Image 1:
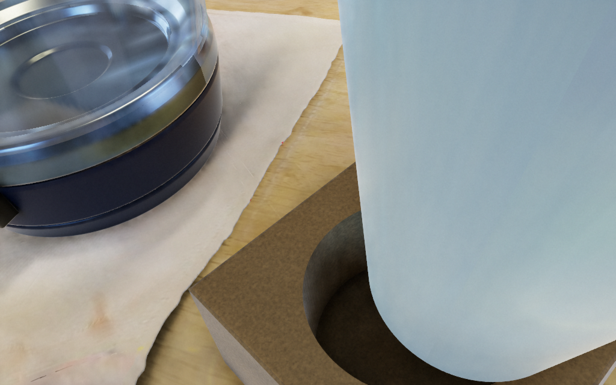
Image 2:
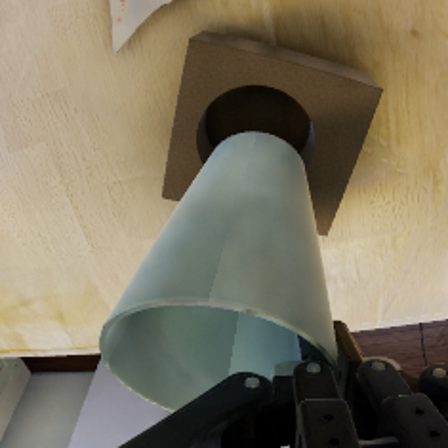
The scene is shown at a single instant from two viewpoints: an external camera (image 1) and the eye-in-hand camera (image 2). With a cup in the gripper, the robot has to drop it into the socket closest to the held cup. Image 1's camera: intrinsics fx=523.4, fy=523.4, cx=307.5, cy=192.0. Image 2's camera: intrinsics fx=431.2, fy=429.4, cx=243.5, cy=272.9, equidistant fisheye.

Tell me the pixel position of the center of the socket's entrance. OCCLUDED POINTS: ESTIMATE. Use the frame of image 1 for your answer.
(417, 284)
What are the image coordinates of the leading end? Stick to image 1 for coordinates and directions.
(471, 277)
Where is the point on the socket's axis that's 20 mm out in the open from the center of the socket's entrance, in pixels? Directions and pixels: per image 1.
(419, 240)
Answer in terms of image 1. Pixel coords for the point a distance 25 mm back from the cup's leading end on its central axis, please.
(498, 226)
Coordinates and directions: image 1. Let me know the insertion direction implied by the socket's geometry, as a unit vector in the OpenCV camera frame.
[0.12, 0.69, 0.71]
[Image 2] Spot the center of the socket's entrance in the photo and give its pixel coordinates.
(255, 142)
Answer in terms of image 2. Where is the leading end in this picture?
(256, 173)
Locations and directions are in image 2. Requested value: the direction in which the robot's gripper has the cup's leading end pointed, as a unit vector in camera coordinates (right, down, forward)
[0.13, -0.73, 0.67]
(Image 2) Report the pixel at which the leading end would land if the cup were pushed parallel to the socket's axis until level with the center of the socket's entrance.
(257, 165)
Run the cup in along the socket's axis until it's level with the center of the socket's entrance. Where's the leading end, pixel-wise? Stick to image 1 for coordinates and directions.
(467, 301)
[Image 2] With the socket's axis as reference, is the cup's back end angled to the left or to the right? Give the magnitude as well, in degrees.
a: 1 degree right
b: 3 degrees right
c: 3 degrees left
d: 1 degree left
c
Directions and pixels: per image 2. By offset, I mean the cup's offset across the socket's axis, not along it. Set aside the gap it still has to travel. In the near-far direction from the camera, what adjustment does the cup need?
Move it nearer the camera.
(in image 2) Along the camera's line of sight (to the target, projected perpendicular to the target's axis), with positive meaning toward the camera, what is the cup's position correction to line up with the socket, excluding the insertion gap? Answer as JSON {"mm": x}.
{"mm": 14.3}
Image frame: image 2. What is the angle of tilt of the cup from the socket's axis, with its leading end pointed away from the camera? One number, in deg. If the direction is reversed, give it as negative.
-10
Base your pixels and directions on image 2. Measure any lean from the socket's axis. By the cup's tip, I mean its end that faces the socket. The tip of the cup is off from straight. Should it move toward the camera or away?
away
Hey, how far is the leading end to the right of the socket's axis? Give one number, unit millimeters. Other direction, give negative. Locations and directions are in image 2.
2.7
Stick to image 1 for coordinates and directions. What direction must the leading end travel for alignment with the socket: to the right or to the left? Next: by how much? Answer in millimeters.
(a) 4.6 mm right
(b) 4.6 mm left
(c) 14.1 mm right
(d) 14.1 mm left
d
